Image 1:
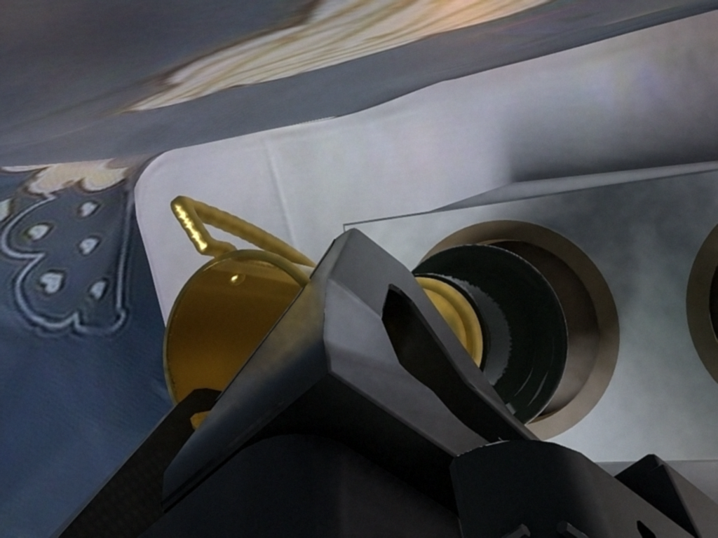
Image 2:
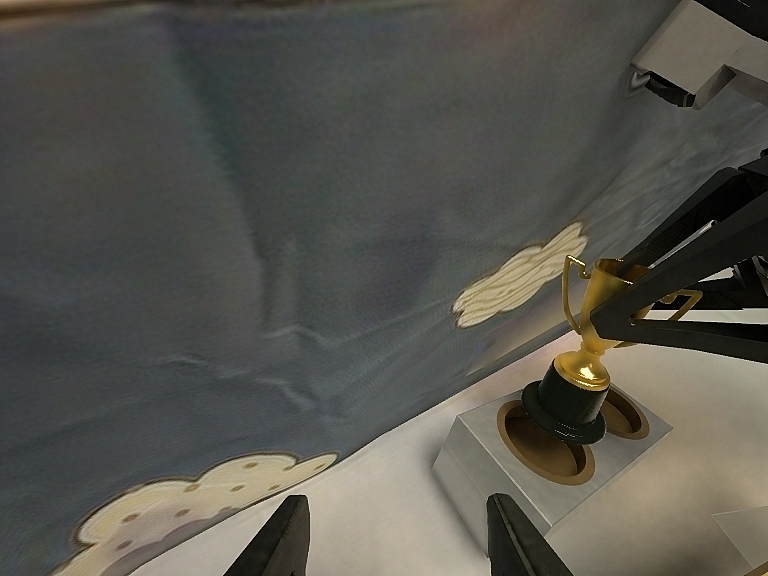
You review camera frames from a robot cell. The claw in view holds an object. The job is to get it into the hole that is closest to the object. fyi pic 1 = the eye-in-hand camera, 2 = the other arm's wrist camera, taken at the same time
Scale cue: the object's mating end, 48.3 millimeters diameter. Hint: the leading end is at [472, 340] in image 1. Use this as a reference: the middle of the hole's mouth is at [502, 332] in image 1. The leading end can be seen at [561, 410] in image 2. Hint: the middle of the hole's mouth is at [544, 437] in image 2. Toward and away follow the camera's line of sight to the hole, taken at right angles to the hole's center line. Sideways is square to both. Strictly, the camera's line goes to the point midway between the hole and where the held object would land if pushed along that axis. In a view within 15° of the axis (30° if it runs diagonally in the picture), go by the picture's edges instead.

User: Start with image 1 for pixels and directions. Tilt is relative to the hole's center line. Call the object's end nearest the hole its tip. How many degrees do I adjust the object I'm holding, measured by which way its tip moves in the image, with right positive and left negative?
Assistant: -6°
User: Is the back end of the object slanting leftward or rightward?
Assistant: It slants leftward.
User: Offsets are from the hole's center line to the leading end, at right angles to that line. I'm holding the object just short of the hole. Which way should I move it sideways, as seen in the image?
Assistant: Right.
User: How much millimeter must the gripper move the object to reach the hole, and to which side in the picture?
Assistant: 1.2 mm to the right
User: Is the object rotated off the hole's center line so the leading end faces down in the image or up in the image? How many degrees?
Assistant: Down, 3 deg
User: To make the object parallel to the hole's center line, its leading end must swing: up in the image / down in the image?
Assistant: Up
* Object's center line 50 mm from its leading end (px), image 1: [380, 345]
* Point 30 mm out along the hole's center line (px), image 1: [473, 341]
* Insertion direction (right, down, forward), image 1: [0.40, 0.00, 0.92]
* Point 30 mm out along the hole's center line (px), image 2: [565, 406]
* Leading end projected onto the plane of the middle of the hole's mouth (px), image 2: [543, 438]
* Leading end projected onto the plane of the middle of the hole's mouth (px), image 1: [497, 333]
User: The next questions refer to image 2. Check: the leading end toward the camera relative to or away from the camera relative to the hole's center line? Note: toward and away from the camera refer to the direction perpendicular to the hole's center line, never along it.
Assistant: Toward
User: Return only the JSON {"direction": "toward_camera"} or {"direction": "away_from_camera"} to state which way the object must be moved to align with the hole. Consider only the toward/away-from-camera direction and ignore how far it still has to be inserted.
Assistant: {"direction": "away_from_camera"}
